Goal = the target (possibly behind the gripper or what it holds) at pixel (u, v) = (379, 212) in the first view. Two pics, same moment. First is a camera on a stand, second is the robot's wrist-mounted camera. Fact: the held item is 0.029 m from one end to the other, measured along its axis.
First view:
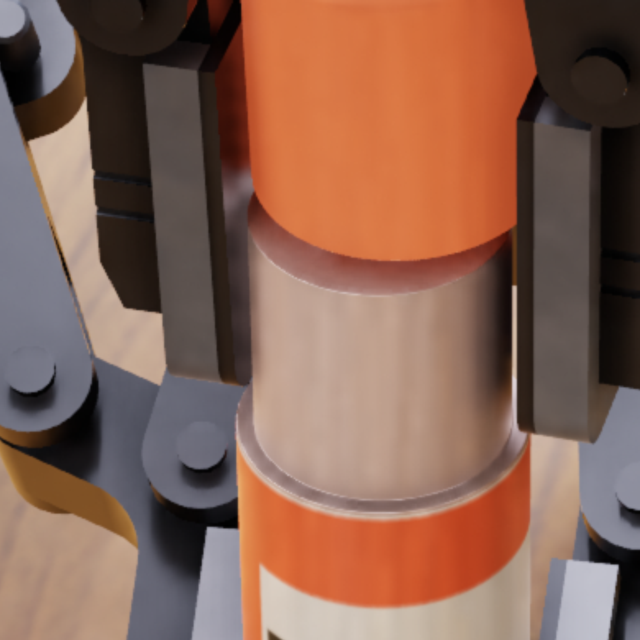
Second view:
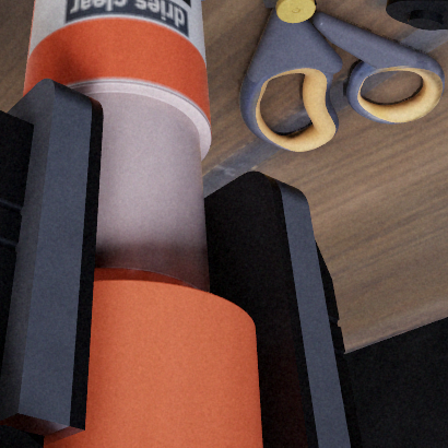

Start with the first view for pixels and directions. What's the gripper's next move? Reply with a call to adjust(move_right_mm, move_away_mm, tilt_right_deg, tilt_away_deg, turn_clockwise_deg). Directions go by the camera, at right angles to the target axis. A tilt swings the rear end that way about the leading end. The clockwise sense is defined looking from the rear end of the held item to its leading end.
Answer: adjust(-2.0, -3.1, 2, 1, 0)
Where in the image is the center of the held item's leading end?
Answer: (401, 166)
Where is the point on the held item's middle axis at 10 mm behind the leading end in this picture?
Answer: (397, 77)
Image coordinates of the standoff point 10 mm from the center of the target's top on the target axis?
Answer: (378, 122)
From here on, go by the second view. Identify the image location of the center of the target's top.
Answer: (111, 310)
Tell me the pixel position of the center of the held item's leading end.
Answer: (136, 327)
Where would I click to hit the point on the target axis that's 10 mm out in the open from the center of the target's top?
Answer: (109, 399)
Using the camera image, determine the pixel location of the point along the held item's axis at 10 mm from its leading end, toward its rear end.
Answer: (132, 422)
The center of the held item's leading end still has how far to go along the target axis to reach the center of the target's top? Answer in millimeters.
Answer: 2.8 mm
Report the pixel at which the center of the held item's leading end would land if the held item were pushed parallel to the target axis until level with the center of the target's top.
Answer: (135, 303)
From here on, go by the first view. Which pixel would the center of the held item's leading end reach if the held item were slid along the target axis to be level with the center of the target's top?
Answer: (402, 190)
